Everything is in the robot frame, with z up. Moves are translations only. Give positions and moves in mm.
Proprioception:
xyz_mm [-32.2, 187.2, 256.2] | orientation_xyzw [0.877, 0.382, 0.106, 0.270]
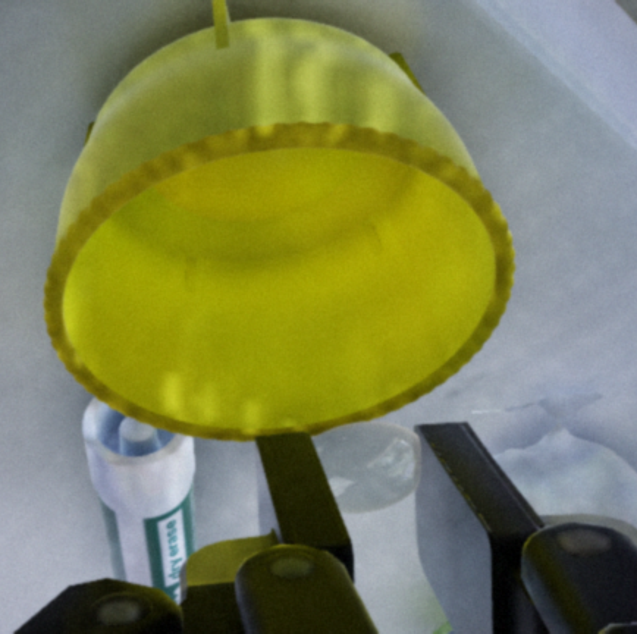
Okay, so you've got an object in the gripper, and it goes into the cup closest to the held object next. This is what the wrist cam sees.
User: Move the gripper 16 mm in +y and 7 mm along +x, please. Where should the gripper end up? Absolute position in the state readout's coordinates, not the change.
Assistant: [-25.2, 203.2, 256.2]
